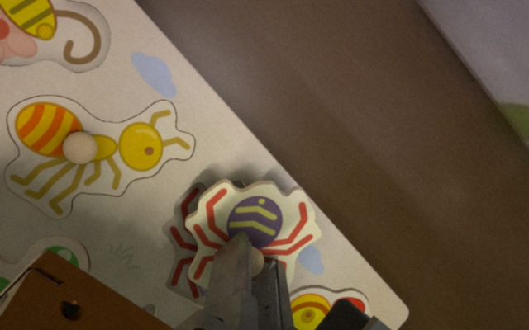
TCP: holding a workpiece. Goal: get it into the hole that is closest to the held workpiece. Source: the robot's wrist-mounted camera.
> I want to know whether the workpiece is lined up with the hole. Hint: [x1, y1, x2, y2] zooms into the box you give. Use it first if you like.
[100, 80, 350, 330]
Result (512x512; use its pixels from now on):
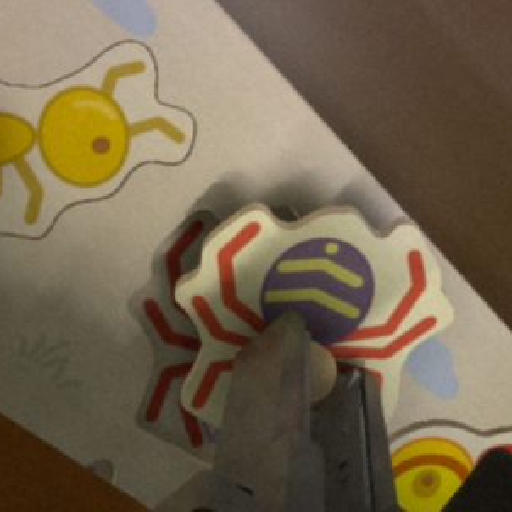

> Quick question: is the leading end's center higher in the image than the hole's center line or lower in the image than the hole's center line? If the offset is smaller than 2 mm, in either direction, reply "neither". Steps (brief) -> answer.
Leading end at [310, 326], hole at [257, 335]
Gap along the axis ≈ 16.1 mm
Pushed straight in, it lands at [288, 303]
Its miss has a component of 27.8 px up in the image
Scale that way ≈ 4.11 px/mm
Offset = 27.8 / 4.11 = 6.8 mm
Answer: higher

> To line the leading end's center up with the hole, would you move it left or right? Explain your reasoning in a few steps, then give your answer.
Leading end at [310, 326], hole at [257, 335]
Gap along the axis ≈ 16.1 mm
Pushed straight in, it lands at [288, 303]
Its miss has a component of 32.4 px right
Scale that way ≈ 4.2 px/mm
Offset = 32.4 / 4.2 = 7.7 mm
Answer: left

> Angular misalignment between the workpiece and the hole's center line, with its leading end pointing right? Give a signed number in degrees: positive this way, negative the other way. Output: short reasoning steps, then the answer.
Leading end at [310, 326]
10 mm back along its center line: [313, 354]
If it were straight, that would be at [325, 341]
The difference has a component of 11.3 px left
At about 4.63 px/mm, that's 11.3 / 4.63 = 2.4 mm
Its back end leans asin(2.4 / 10) = 14° that way, so its leading end points right
Answer: 14

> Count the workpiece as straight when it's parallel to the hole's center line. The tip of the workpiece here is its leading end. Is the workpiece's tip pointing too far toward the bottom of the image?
No

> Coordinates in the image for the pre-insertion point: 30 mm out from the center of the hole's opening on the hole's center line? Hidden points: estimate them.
[295, 384]

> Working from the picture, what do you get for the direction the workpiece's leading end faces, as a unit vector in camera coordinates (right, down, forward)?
[-0.08, -0.43, 0.90]
